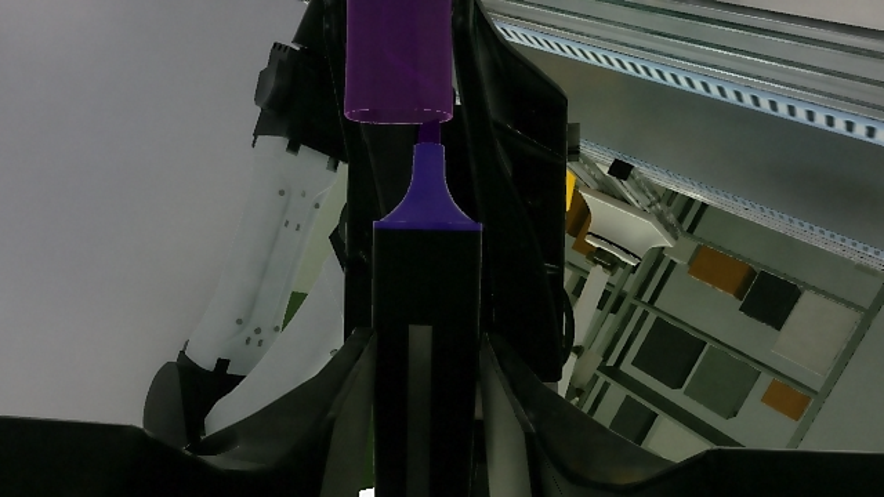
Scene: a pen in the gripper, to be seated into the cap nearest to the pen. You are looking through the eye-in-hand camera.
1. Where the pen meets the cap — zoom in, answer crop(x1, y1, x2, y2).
crop(250, 40, 560, 350)
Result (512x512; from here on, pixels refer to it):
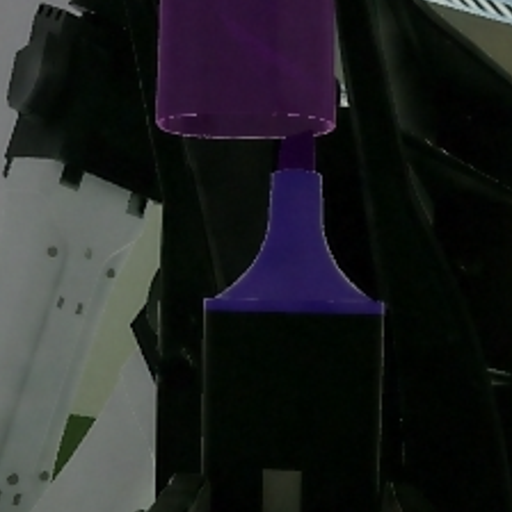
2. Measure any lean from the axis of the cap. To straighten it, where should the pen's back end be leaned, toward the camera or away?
It should be leaned toward the camera.
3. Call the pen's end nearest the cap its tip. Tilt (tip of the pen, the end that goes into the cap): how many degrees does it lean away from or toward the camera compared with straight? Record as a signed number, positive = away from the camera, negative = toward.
-3.1°
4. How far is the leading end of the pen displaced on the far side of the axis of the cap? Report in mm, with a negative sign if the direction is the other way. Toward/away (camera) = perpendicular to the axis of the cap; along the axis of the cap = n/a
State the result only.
0
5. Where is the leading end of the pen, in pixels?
(298, 129)
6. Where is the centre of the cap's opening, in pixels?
(245, 126)
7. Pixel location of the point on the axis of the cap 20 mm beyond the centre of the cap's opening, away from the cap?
(243, 258)
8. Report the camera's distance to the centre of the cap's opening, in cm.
14.9 cm
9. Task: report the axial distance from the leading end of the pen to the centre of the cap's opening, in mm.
0
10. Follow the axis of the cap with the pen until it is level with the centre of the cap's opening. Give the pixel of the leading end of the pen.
(298, 128)
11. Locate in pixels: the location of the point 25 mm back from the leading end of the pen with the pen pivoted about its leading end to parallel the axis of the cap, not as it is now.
(296, 294)
